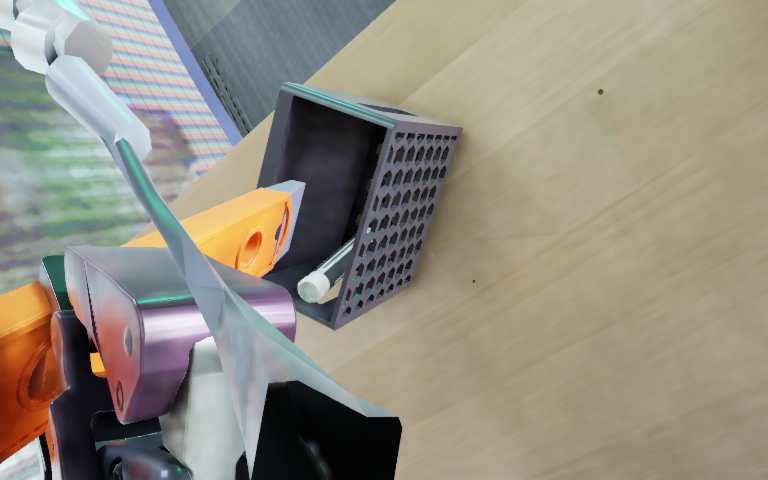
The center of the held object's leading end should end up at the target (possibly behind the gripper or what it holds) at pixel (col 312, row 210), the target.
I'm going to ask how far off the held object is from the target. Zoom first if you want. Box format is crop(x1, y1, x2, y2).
crop(110, 30, 470, 390)
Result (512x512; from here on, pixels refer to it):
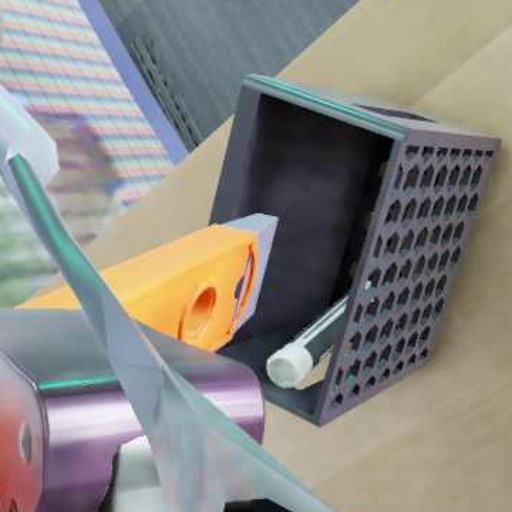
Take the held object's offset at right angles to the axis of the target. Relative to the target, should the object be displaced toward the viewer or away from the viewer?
Away from the viewer
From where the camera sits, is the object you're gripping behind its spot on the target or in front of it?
In front
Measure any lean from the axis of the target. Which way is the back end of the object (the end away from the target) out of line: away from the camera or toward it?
Toward it
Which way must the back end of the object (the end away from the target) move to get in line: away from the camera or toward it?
Away from the camera
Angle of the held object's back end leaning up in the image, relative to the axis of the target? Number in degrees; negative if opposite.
-8.9
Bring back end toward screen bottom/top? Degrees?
Toward screen top, 8.9°
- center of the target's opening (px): (287, 257)
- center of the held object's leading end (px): (256, 263)
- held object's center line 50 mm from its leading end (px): (199, 297)
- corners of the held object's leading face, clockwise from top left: (258, 210), (278, 217), (253, 315), (234, 307)
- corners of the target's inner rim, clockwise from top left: (261, 92), (395, 138), (313, 416), (195, 358)
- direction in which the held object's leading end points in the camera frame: [0.24, -0.27, 0.93]
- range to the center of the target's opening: 36.2 cm
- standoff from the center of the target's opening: 29.3 mm
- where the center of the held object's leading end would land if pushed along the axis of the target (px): (293, 256)
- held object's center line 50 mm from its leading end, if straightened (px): (176, 278)
